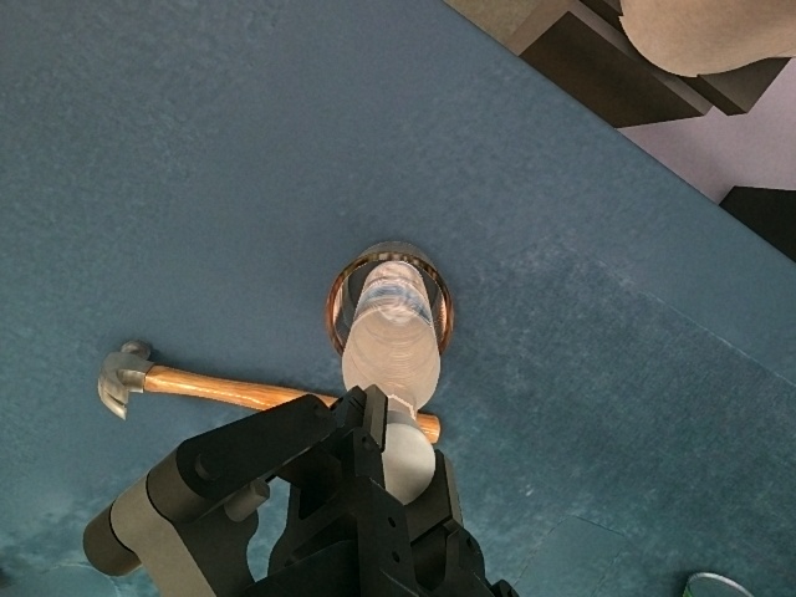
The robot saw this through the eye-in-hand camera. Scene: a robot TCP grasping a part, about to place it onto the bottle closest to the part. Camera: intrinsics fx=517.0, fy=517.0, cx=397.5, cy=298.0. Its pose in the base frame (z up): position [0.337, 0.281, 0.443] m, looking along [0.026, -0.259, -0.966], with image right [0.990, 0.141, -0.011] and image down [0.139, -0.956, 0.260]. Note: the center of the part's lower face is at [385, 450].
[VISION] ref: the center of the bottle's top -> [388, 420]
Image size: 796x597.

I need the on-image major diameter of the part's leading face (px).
84

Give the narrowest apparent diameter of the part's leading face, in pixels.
77

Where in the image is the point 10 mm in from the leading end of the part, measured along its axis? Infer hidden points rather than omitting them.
[390, 462]

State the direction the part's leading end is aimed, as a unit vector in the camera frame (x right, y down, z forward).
[-0.19, -0.13, 0.97]

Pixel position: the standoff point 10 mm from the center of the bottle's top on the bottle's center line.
[387, 432]

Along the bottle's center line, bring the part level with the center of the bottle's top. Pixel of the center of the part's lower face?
[388, 406]

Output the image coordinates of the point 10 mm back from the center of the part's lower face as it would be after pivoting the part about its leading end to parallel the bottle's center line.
[384, 466]

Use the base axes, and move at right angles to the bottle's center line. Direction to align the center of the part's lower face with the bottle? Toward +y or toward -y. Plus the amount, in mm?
6.6 mm -y

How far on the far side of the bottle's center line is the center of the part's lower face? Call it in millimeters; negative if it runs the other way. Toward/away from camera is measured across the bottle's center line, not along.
-6.6

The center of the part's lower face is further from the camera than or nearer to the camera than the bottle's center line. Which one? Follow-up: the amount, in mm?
6.6 mm nearer

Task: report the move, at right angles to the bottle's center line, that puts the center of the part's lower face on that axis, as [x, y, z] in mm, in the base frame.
[0.8, -6.6, 0.0]

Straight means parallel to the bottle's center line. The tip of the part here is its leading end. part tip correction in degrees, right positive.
11

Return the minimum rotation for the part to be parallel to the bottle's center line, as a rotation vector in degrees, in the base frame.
[9, -10, 0]

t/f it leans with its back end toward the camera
true

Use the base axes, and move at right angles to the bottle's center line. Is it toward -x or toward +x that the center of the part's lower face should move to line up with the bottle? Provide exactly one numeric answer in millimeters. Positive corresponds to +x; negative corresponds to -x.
0.8

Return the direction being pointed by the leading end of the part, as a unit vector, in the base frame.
[-0.18, -0.16, -0.97]
